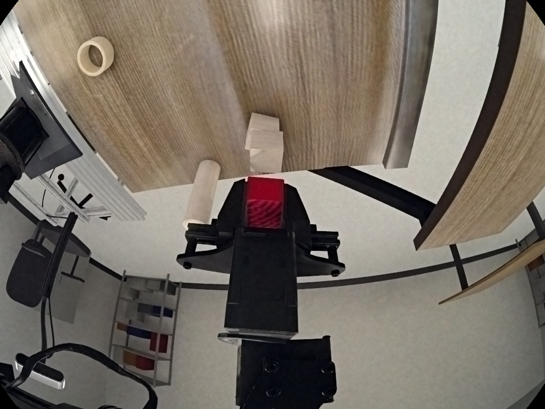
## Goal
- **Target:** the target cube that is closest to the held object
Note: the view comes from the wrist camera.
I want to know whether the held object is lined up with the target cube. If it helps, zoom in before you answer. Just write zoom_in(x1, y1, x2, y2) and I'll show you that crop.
zoom_in(200, 130, 340, 270)
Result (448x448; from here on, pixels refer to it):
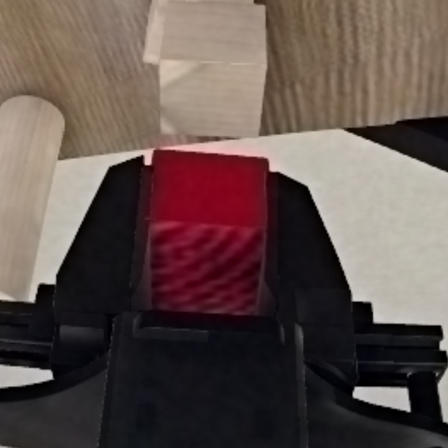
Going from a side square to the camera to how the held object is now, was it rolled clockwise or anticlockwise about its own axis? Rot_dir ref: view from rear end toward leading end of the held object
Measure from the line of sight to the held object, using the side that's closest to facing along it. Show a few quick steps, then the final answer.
Across its leading end, its midline runs from [150, 197] to [262, 206]
Square to the camera, that would run from [150, 199] to [262, 203]
So it's rolled about 3° clockwise
Answer: Clockwise
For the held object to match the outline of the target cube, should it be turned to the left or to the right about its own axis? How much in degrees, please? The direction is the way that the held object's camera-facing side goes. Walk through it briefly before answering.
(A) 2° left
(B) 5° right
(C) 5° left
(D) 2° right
Across its leading end, its midline runs from [150, 197] to [262, 206]
Matched to the target cube, that would run from [150, 199] to [262, 204]
So it's rolled about 2° to the right
Answer: A
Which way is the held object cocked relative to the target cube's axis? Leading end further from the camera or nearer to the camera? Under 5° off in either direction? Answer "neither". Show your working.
If it were straight, the held object would be seen about 51° from end-on
It's seen about 34° from end-on
Its rear end leans 51 - 34 = 17° nearer to the camera, so its leading end points further from the camera
Answer: Further
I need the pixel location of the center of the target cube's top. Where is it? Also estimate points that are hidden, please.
[211, 102]
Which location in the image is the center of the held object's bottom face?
[206, 201]
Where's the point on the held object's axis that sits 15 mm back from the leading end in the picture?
[205, 236]
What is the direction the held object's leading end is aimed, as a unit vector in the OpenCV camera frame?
[-0.01, -0.60, 0.80]
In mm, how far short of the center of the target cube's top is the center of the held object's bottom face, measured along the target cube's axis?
36.8 mm
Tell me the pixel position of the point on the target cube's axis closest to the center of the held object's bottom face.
[206, 201]
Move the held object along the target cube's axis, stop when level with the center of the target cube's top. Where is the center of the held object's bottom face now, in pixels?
[211, 101]
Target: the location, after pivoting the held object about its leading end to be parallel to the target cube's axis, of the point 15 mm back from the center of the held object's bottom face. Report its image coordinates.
[204, 250]
